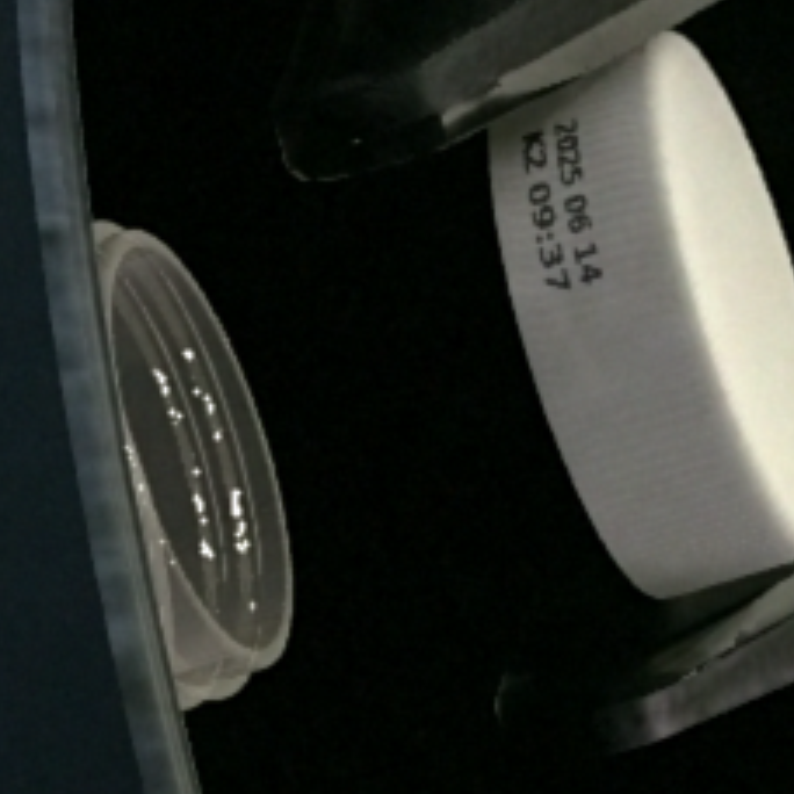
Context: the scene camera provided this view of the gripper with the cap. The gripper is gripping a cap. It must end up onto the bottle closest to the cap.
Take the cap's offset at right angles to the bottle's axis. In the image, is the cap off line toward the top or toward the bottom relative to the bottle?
Toward the bottom
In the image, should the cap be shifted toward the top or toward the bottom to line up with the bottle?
Toward the top
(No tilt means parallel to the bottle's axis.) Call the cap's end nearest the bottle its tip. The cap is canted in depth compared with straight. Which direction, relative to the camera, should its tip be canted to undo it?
Toward the camera
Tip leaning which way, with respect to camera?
Away from the camera.
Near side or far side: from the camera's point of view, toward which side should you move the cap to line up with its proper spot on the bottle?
Far side
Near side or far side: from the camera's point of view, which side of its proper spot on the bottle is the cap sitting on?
Near side
